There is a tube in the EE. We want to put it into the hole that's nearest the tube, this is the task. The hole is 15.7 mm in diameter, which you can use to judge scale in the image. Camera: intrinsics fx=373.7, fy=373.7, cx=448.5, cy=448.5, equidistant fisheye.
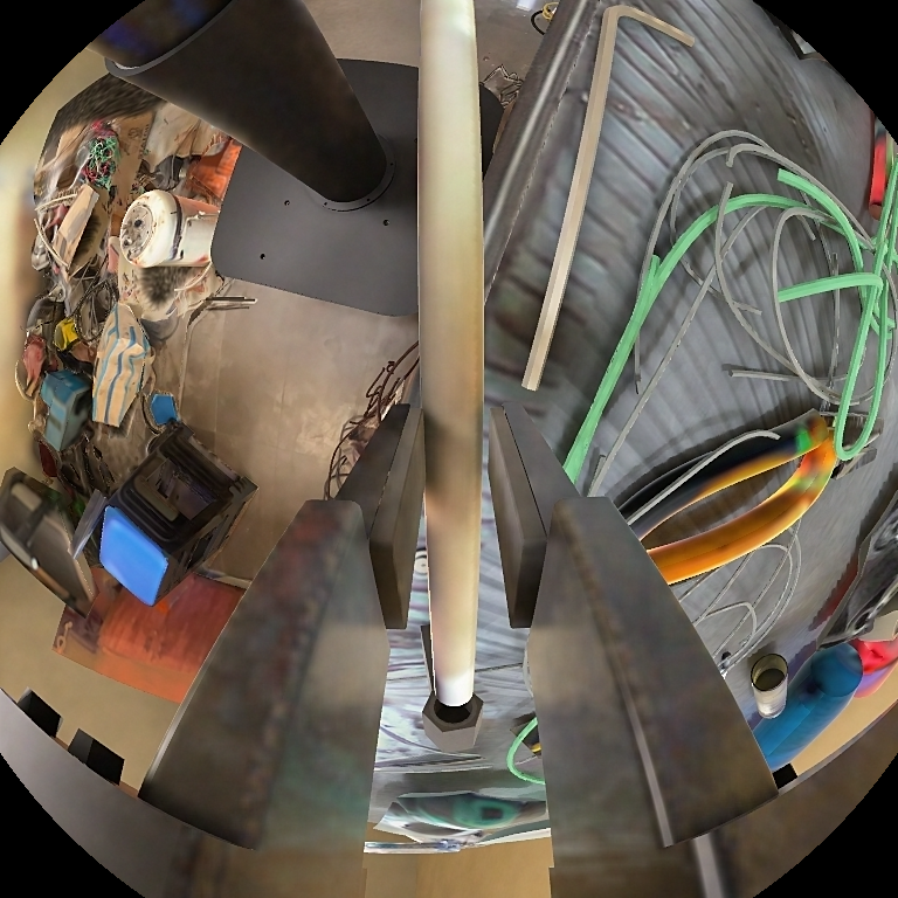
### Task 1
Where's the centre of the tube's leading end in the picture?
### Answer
[453, 692]

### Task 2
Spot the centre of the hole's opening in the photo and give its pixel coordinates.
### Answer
[453, 707]

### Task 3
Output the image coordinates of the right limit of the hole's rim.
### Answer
[472, 706]

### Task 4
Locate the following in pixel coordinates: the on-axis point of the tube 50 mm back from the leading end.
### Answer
[453, 602]

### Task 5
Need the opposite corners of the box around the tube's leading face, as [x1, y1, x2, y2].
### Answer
[434, 677, 473, 707]

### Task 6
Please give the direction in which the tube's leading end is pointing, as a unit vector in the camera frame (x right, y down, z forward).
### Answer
[0.01, 0.95, 0.32]

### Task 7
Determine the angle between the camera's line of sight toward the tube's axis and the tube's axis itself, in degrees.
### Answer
34 degrees

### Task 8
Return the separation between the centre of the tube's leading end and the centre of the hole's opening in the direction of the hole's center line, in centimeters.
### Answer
1.1 cm

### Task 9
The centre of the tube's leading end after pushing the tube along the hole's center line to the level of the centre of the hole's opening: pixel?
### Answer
[454, 704]

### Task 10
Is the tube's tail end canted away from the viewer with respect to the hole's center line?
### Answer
Yes

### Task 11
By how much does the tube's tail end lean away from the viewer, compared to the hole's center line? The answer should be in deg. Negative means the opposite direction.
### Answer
+4

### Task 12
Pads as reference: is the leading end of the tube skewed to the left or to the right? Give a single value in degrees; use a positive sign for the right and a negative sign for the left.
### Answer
0

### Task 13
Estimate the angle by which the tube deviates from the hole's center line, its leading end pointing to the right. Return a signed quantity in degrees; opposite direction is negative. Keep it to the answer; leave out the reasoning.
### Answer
0

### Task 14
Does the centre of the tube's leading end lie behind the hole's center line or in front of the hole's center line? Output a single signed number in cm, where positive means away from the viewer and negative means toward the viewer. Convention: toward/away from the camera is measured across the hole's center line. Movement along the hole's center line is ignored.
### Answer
+0.2
